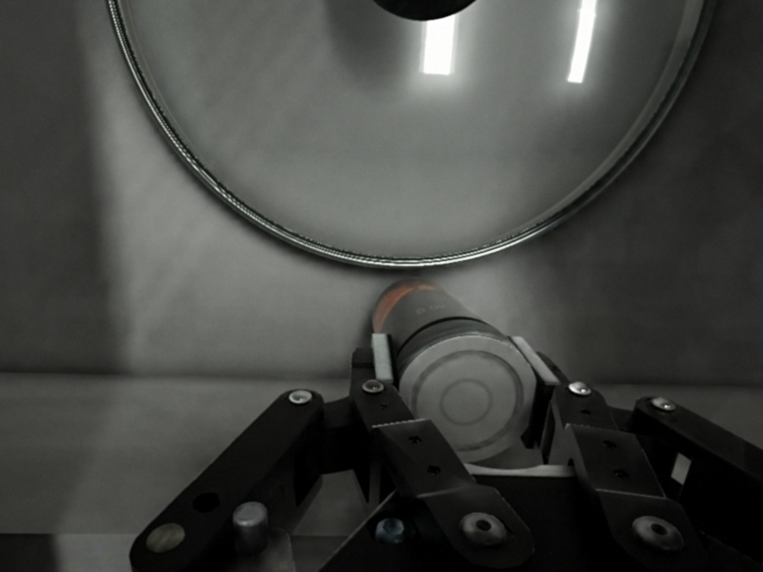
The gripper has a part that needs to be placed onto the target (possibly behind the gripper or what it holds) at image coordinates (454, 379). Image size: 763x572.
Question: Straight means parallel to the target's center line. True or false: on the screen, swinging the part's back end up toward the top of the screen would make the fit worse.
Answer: False
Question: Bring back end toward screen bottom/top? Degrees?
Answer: Toward screen top, 6.8°
